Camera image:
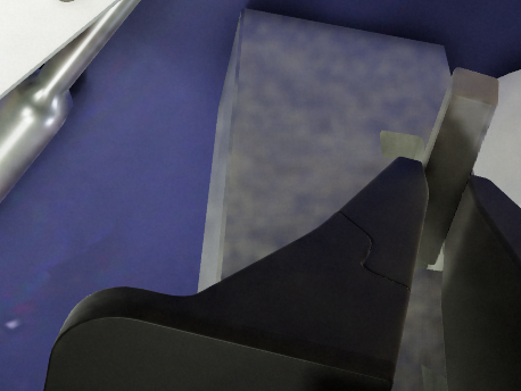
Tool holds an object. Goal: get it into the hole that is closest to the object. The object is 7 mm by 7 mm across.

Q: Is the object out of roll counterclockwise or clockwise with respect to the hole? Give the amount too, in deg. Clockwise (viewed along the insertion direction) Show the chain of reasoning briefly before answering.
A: Across its leading end, its midline runs from (395, 240) to (437, 252)
Matched to the hole, that would run from (395, 243) to (437, 249)
So it's rolled about 11° clockwise
Final answer: clockwise, 11 degrees

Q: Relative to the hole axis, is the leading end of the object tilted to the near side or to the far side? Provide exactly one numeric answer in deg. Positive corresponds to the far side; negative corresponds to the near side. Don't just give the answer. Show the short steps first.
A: If it were straight, the object would be seen about 52° from end-on
It's seen about 48° from end-on
Its tail end leans 52 - 48 = 4° to the near side, so its leading end points to the far side
Final answer: 4

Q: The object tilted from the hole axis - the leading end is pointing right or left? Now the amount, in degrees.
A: left, 1 degree

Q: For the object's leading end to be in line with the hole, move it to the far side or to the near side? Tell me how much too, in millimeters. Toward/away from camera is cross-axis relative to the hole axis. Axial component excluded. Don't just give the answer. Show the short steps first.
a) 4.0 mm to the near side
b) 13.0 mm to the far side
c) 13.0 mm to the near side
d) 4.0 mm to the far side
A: Leading end at (416, 246), hole at (418, 249)
Gap along the axis ≈ 3.8 mm
Pushed straight in, it lands at (410, 263)
Its miss has a component of 16.1 px to the near side
Scale that way ≈ 3.98 px/mm
Offset = 16.1 / 3.98 = 4.0 mm
Final answer: d

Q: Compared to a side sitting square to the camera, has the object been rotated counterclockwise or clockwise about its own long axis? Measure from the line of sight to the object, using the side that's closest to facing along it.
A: counterclockwise
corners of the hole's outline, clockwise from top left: (390, 228), (440, 235), (446, 271), (395, 264)
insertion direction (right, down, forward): [-0.26, 0.87, 0.41]
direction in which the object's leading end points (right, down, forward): [-0.26, 0.84, 0.48]
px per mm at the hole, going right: 6.1
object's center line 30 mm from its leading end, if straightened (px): (470, 92)
